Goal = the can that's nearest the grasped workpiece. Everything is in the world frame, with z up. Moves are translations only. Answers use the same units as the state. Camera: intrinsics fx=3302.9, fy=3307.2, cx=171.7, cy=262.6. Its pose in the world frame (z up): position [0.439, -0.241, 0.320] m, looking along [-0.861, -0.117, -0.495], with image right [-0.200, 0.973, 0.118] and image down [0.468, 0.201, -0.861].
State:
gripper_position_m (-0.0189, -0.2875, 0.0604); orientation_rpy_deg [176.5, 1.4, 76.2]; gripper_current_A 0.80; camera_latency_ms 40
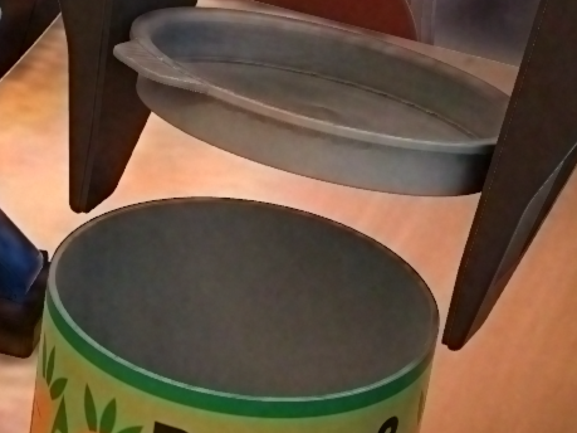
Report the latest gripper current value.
0.80 A

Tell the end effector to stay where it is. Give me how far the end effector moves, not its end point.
(0.0000, 0.0000, 0.0000)
